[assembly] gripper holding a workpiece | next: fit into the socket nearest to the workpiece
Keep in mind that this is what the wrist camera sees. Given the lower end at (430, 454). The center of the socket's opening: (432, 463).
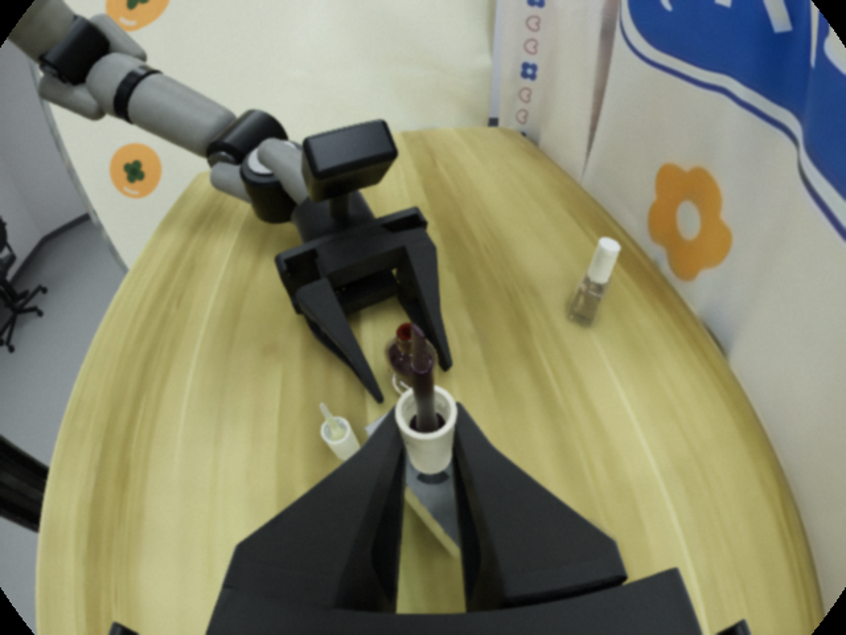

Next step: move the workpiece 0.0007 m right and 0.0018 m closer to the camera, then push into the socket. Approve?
Yes. It's already straight, so go ahead.

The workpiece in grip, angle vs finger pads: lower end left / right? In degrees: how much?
1° right
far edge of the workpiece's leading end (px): (429, 435)
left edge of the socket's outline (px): (410, 464)
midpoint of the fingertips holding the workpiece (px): (428, 416)
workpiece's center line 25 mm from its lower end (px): (428, 431)
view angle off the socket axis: 17°
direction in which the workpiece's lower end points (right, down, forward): [0.05, 0.64, 0.76]
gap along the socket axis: 0.0060 m
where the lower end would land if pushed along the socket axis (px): (430, 459)
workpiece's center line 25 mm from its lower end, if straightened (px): (429, 429)
